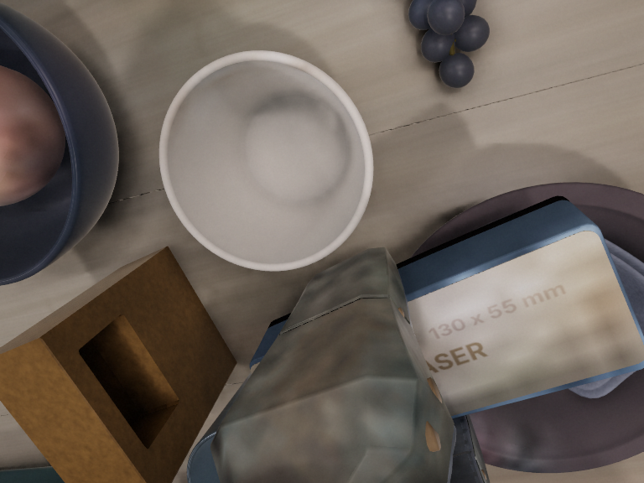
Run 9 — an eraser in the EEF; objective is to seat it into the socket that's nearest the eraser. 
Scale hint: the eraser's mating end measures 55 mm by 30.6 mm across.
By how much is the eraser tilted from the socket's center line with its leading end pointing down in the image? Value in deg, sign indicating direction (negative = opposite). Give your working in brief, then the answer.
Leading end at [290, 388]
50 mm back along its center line: [391, 352]
If it were straight, that would be at [396, 356]
The difference has a component of 5.6 px up in the image
At about 2.56 px/mm, that's 5.6 / 2.56 = 2.2 mm
Its tail end leans asin(2.2 / 50) = 3° that way, so its leading end points down in the image
Answer: 3
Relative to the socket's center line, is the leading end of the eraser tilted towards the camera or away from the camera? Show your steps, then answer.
If it were straight, the eraser would be seen about 64° from end-on
It's seen about 58° from end-on
Its tail end leans 64 - 58 = 6° towards the camera, so its leading end points away from the camera
Answer: Away
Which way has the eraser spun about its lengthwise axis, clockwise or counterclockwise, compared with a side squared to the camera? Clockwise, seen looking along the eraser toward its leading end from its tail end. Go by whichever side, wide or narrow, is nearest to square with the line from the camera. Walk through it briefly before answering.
Across its leading end, its midline runs from [257, 343] to [320, 431]
Square to the camera, that would run from [273, 331] to [308, 450]
So it's rolled about 34° counterclockwise
Answer: Counterclockwise
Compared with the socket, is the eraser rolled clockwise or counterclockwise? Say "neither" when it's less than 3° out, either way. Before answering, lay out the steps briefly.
Across its leading end, its midline runs from [257, 343] to [320, 431]
Matched to the socket, that would run from [258, 342] to [320, 432]
So it's rolled about 2° counterclockwise
Answer: neither
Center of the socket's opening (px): [134, 378]
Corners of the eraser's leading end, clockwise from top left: [268, 323], [326, 406], [313, 459], [245, 366]
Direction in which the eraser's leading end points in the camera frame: [-0.84, 0.41, 0.35]
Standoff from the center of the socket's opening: 78.8 mm
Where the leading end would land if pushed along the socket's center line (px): [150, 432]
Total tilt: 6°
